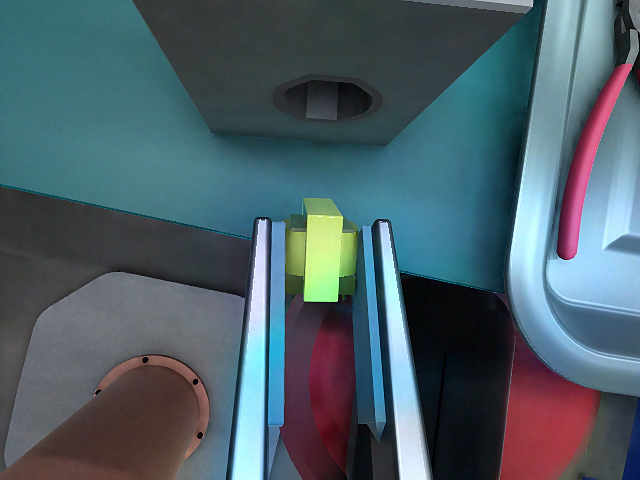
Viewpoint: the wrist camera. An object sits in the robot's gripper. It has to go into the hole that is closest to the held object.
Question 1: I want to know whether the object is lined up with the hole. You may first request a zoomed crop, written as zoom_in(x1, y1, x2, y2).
zoom_in(180, 30, 530, 380)
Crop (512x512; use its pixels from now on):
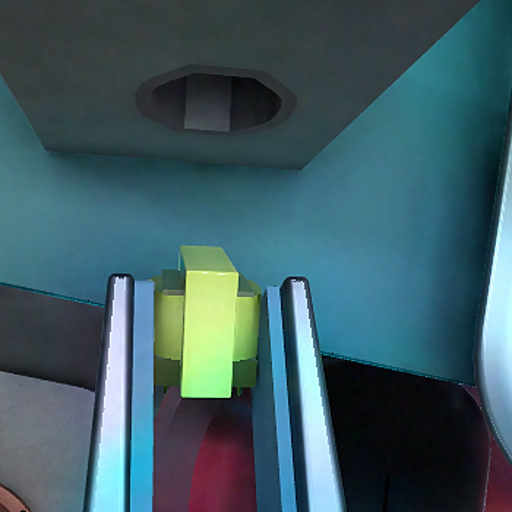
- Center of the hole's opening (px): (214, 106)
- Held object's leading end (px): (206, 257)
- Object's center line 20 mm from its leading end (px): (200, 369)
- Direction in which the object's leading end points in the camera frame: [0.05, -0.97, -0.24]
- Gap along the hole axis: 27 mm
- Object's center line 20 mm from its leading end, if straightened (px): (199, 375)
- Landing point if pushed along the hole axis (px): (214, 101)
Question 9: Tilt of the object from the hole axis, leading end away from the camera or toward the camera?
Toward
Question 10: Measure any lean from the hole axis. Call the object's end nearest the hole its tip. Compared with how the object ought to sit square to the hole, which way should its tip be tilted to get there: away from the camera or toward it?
Away from the camera
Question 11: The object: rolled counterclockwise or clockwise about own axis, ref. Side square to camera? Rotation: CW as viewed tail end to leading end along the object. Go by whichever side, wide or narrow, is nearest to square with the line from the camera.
Clockwise
